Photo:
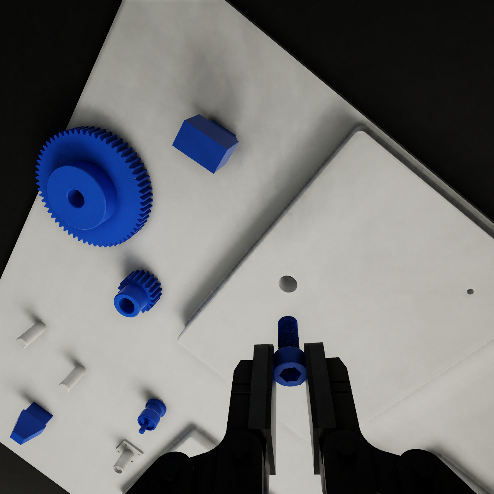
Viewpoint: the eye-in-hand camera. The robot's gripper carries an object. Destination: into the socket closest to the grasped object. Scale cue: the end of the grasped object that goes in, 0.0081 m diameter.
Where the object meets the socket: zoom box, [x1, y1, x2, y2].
[200, 220, 370, 390]
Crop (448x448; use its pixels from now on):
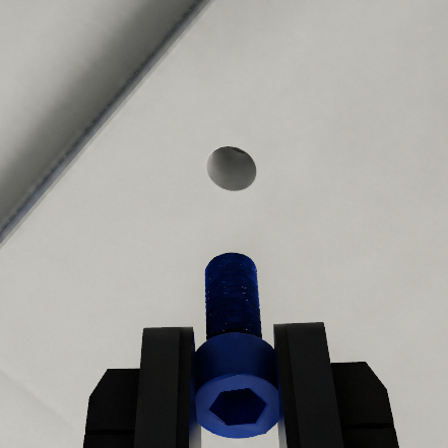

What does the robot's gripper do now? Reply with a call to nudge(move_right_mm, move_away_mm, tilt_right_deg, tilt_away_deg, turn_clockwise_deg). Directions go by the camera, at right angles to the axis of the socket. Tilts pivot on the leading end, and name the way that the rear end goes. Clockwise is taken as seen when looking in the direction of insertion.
nudge(-5.7, 1.6, -14, -1, 0)
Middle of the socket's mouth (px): (231, 169)
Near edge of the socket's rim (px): (238, 148)
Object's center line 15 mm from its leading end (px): (234, 339)
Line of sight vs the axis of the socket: 32°
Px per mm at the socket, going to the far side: 4.7
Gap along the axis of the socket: 31 mm
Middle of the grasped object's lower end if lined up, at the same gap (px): (193, 265)
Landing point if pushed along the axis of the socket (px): (263, 172)
